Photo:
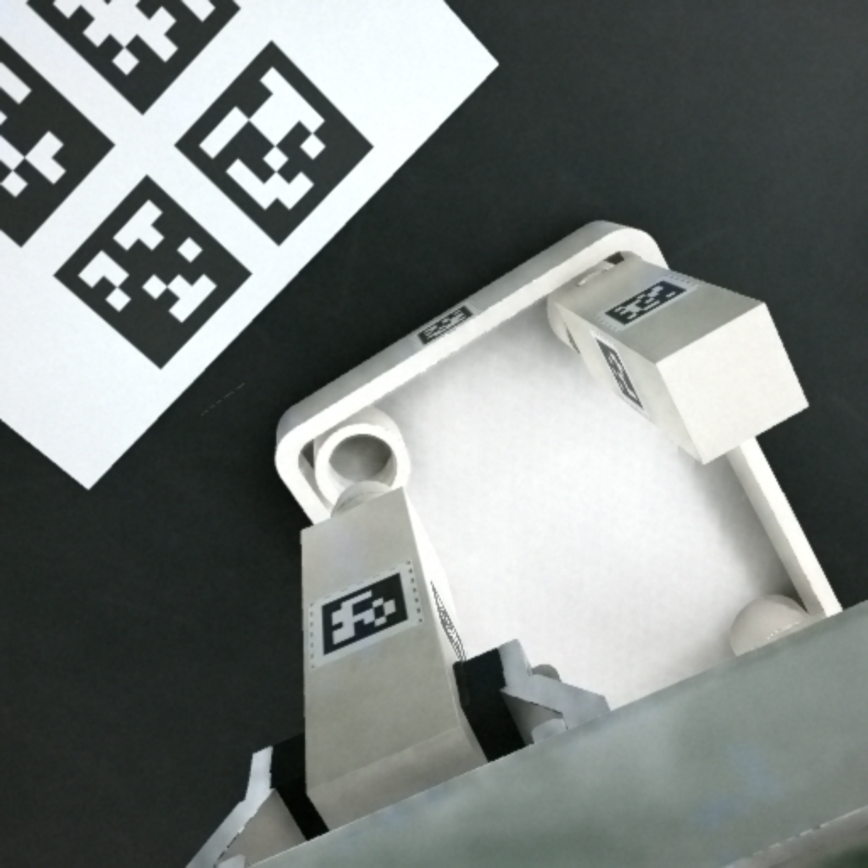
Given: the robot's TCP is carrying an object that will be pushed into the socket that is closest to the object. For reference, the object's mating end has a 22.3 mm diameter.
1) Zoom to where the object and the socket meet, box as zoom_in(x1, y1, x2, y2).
zoom_in(220, 380, 540, 700)
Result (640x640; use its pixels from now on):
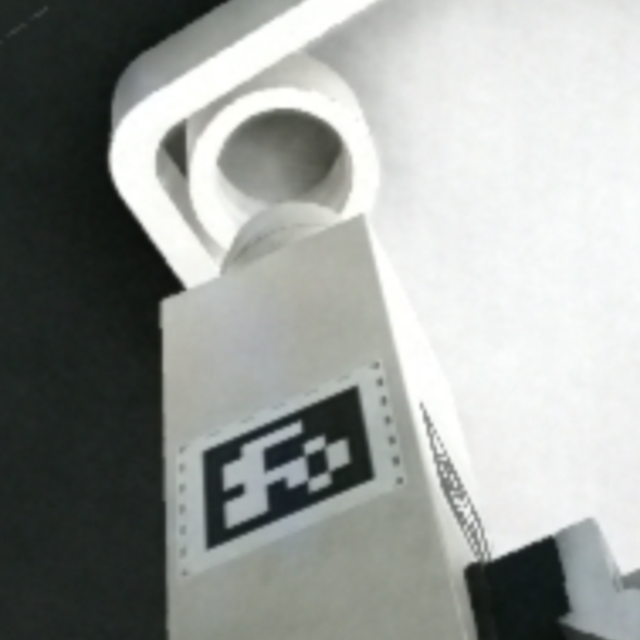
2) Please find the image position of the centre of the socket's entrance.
(283, 176)
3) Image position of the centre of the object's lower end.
(294, 260)
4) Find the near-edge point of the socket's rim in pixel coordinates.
(270, 109)
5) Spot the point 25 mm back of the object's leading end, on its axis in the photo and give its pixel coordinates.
(307, 341)
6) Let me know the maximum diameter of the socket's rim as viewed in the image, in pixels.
141
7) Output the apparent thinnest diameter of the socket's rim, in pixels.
133
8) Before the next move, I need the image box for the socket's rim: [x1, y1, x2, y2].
[212, 109, 353, 242]
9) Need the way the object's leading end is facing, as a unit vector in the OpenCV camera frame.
[-0.13, -0.38, 0.92]
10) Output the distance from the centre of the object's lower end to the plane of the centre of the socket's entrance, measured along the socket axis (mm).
47.0
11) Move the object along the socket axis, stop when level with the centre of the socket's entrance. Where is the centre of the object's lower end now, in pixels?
(275, 162)
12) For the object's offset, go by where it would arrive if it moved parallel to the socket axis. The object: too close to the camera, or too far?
Too close
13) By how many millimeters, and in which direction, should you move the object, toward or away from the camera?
2.7 mm away from the camera
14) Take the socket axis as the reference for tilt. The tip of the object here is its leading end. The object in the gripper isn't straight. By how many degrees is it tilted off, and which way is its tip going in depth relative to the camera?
6°, tip toward the camera
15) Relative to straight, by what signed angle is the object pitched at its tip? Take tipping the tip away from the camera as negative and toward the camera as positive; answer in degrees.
+6°
